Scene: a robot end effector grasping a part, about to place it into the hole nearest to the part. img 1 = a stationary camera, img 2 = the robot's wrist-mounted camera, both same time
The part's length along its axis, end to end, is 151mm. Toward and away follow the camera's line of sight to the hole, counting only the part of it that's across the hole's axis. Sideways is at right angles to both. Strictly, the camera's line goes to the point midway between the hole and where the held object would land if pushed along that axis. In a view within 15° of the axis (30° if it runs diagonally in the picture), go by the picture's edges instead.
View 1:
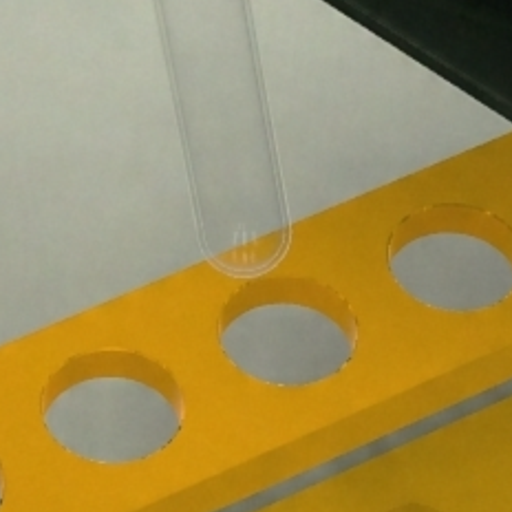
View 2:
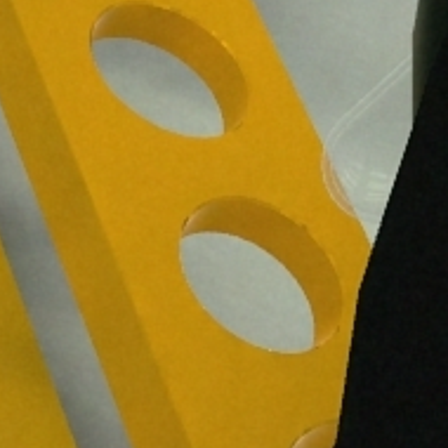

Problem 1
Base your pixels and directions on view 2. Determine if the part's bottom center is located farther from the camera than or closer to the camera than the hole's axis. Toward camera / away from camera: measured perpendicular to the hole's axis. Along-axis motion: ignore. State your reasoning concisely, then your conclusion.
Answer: View 2: bottom at (341, 201), hole at (265, 272)
View 1: bottom at (251, 267), hole at (287, 329)
Let g be the gap along the axis, d the offset away from view 2's camera, and s the offset to the right in view 2
s ≈ 1.3 mm
In view 2 it looks 12.4 mm out along the axis: 0.74 g + 0.68 d = 12.4
In view 1 it looks -6.8 mm across the axis (right is positive): -0.94 d + 0.35 s = -6.8
Solving: g = 9.7 mm, d = 7.7 mm
Answer: farther

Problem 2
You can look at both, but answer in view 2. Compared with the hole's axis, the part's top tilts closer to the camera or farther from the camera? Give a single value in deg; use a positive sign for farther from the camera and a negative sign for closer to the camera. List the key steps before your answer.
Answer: If it were straight, the part would be seen about 51° from end-on
It's seen about 67° from end-on
Its top leans 67 - 51 = 16° farther from the camera, so its bottom points closer to the camera
Answer: 16

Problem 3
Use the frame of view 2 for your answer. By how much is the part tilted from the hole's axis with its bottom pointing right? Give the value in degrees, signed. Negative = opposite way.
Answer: -6

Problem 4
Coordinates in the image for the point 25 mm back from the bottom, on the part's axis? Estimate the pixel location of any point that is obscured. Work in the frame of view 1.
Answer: (227, 142)

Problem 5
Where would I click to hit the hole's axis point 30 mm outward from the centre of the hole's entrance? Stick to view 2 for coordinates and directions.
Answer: (398, 120)

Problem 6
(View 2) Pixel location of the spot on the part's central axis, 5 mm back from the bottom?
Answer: (370, 175)

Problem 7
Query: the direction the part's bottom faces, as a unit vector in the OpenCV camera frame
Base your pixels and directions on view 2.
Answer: [-0.72, 0.63, 0.28]

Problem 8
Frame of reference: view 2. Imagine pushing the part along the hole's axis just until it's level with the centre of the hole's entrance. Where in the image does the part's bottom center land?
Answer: (300, 247)

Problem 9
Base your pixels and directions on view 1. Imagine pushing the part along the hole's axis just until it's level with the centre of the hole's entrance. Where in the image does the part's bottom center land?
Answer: (247, 306)

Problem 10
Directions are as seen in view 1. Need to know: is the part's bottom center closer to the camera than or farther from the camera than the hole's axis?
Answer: farther

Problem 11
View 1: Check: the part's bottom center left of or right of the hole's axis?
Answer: left

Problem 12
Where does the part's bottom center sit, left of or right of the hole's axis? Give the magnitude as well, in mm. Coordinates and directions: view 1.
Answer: 6.7 mm left
